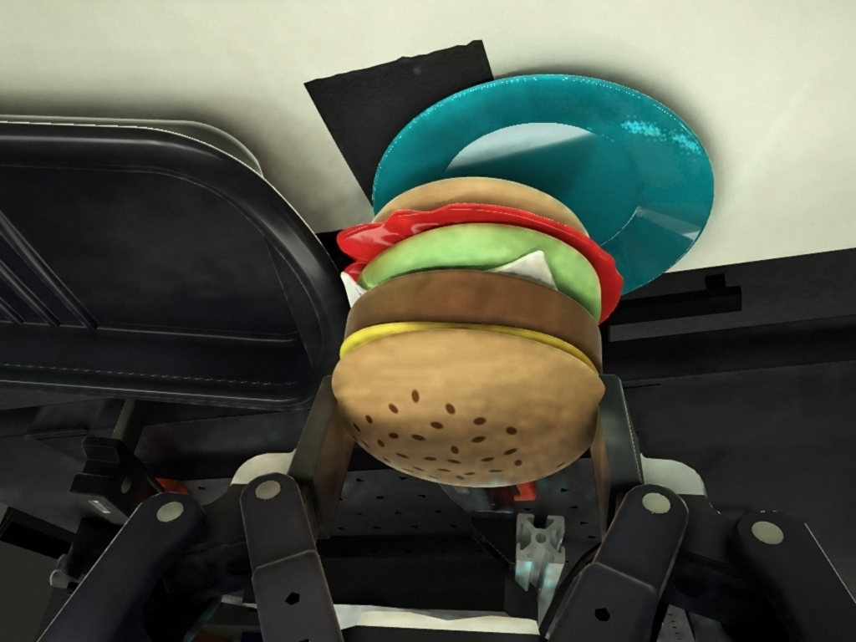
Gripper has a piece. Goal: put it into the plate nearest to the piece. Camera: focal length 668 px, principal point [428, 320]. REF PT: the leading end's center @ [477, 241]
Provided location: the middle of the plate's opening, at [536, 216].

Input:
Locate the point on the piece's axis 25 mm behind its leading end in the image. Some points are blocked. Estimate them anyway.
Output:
[472, 316]

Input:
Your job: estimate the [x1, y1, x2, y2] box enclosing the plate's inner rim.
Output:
[383, 85, 702, 304]

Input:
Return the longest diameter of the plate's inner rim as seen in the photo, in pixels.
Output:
319

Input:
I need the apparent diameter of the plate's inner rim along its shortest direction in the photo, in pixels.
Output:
217

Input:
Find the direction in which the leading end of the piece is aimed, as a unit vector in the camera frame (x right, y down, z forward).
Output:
[0.09, -0.88, 0.47]

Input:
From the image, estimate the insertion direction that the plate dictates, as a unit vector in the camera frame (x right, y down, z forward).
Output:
[0.09, -0.84, 0.54]

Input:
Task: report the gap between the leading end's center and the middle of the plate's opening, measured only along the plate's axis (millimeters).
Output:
12

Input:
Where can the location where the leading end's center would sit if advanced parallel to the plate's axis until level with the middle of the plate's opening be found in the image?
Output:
[480, 210]

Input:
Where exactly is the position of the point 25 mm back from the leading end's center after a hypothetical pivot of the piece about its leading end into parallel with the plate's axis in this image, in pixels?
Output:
[473, 312]

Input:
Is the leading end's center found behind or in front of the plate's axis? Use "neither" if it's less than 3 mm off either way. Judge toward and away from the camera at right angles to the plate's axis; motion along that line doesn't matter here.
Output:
neither

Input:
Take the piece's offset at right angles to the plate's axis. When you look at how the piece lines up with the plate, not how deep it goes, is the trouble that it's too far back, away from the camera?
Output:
No

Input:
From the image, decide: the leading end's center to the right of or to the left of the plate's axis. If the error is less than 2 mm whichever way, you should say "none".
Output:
Left

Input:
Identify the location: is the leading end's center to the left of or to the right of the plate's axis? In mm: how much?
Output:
17 mm left

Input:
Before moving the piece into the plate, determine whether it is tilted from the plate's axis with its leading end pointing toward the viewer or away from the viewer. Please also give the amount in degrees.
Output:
5° toward

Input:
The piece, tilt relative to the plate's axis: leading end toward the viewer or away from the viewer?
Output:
Toward
